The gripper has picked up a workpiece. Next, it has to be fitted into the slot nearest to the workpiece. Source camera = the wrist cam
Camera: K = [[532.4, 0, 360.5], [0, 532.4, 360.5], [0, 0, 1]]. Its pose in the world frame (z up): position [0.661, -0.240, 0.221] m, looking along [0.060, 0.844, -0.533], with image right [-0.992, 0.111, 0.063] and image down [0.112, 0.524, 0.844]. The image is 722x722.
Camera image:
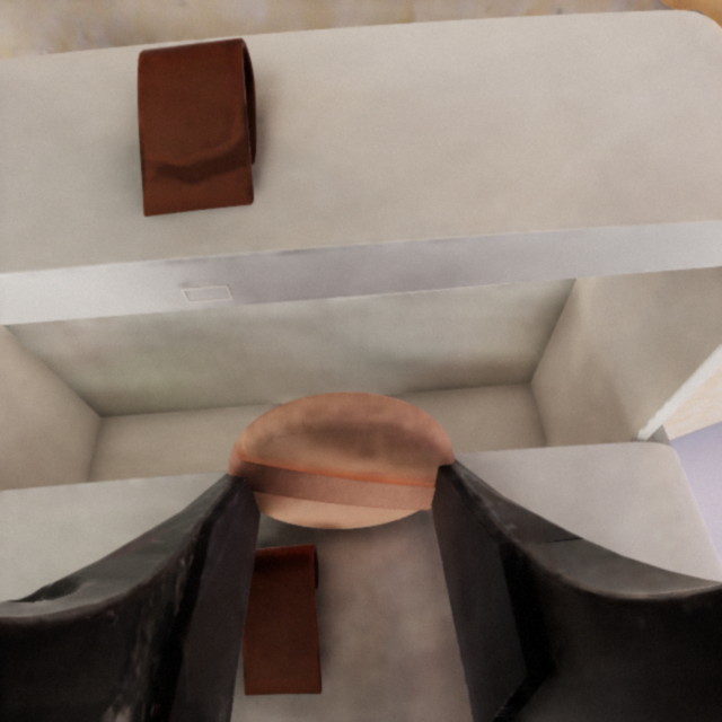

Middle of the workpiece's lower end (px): (343, 454)
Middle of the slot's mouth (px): (260, 405)
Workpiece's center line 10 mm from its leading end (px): (345, 488)
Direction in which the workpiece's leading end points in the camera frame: [-0.05, -0.75, 0.66]
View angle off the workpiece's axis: 58°

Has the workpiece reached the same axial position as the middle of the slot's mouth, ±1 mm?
No
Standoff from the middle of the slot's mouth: 11.8 mm
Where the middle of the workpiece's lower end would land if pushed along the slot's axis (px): (341, 415)
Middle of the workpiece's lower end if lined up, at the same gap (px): (258, 447)
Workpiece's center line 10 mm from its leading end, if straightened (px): (345, 490)

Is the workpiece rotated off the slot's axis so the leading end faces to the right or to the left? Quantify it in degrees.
Right, 1°

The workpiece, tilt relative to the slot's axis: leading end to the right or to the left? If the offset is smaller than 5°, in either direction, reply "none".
none

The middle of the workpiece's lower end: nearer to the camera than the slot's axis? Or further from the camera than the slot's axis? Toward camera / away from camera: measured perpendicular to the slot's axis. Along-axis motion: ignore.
Further

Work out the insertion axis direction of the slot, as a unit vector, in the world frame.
[0.00, 0.00, -1.00]

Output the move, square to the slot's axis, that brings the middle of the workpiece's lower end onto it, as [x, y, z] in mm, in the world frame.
[20.3, -10.5, 0.0]

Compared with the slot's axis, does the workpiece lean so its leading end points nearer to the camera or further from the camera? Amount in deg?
Further, 9°

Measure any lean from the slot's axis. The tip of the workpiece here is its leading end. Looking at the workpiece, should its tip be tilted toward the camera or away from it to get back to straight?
toward

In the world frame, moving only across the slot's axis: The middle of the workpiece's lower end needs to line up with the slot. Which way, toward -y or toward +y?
-y
